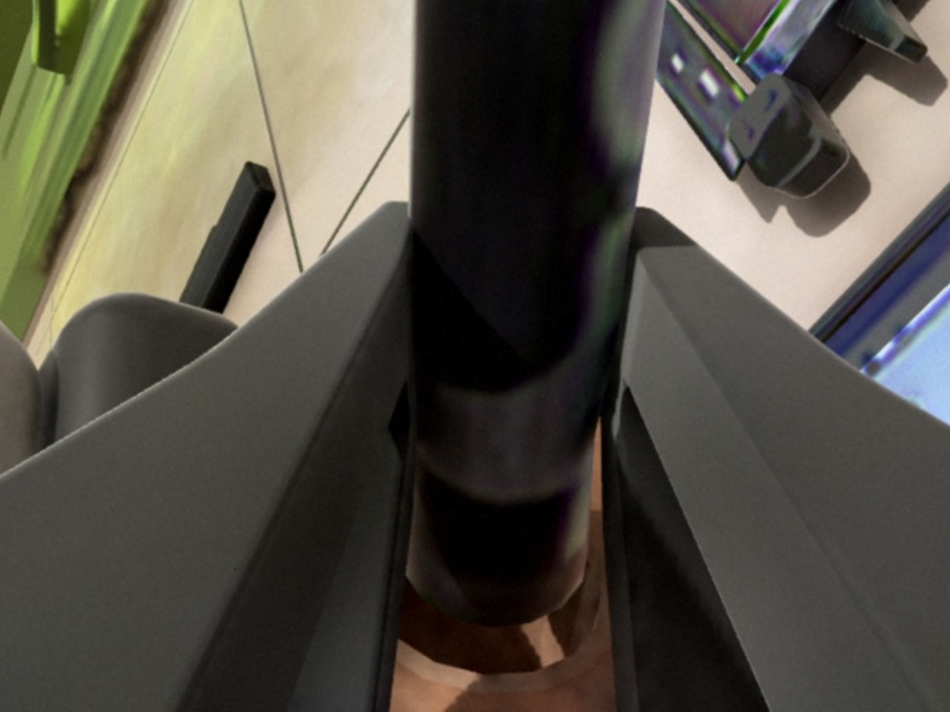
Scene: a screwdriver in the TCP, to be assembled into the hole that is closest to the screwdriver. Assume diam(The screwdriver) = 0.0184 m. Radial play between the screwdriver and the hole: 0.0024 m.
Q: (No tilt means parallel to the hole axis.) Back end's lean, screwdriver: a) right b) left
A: b
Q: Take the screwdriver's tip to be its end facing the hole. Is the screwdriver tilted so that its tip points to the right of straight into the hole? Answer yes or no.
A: yes
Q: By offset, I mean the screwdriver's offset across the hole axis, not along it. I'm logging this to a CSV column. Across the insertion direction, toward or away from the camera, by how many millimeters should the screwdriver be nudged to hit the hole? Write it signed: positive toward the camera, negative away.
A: 1
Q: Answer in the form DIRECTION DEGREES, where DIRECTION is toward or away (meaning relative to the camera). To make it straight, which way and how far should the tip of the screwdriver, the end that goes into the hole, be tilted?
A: toward 10
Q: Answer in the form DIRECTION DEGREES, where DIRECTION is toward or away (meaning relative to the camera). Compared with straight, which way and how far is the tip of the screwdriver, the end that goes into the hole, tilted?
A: away 10
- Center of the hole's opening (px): (485, 582)
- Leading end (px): (493, 556)
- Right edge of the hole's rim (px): (601, 603)
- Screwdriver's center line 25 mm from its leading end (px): (507, 371)
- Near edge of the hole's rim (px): (470, 673)
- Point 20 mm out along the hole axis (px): (510, 420)
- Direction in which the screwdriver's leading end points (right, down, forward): [-0.01, 0.74, 0.67]
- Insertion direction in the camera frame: [-0.09, 0.84, 0.54]
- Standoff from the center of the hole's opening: 2 mm
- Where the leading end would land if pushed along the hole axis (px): (490, 574)
